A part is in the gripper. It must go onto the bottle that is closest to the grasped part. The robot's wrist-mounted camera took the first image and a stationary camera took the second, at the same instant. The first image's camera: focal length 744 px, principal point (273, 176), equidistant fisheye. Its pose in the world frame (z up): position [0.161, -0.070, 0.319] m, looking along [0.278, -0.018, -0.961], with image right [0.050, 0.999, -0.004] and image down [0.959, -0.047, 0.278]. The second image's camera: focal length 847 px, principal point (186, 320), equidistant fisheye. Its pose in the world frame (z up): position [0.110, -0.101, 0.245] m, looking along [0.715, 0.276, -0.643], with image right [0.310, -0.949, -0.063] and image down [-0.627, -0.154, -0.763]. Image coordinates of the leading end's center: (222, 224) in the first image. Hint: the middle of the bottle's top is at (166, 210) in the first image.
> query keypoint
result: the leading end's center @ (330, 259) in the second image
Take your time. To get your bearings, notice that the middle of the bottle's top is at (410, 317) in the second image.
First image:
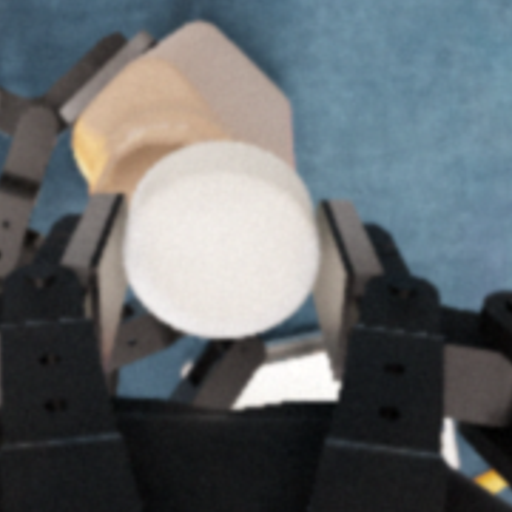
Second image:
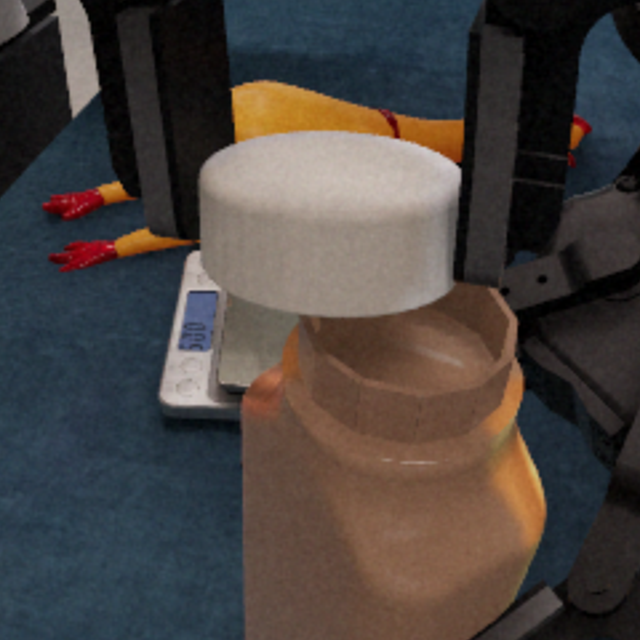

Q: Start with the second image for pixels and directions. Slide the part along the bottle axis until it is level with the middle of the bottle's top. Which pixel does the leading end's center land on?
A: (328, 300)
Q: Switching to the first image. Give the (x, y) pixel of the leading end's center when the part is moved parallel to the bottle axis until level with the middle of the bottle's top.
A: (224, 212)
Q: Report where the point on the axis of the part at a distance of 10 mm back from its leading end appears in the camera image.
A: (221, 250)
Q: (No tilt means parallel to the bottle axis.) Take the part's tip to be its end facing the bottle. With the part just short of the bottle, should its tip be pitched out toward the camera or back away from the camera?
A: Back away from the camera
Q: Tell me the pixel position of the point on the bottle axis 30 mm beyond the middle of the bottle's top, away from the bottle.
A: (144, 260)
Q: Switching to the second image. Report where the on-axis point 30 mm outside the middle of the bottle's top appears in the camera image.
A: (430, 150)
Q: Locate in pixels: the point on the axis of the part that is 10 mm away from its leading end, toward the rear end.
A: (333, 198)
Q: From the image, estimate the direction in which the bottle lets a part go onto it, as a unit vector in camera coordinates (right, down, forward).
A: [0.06, 0.76, 0.64]
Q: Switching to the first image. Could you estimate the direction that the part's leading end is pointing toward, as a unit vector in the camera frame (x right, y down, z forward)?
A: [-0.04, -0.48, 0.88]
